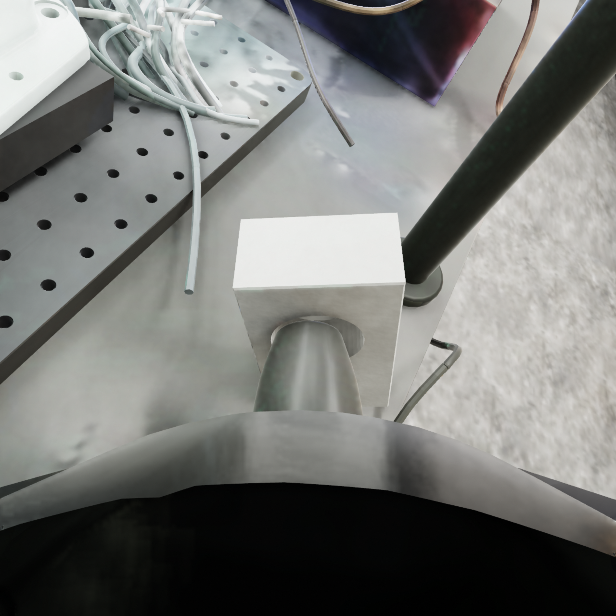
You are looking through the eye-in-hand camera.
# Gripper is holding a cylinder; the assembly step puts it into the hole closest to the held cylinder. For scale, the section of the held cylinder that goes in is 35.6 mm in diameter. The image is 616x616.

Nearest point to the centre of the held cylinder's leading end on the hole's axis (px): [317, 346]
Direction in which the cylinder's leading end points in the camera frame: [0.01, -0.85, 0.52]
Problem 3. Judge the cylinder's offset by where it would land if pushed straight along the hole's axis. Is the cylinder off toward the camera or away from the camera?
toward the camera
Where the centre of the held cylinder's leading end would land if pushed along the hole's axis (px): [308, 329]
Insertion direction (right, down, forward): [0.01, -0.82, 0.57]
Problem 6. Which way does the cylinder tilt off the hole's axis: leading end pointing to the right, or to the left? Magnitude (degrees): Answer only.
0°
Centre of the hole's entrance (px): [317, 341]
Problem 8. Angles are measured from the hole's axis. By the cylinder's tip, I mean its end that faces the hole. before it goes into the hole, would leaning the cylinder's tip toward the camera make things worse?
yes
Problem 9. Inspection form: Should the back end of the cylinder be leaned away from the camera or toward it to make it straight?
The back end should be leaned 3° toward the camera.
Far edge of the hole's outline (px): [317, 363]
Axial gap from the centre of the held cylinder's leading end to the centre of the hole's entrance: 2.5 mm
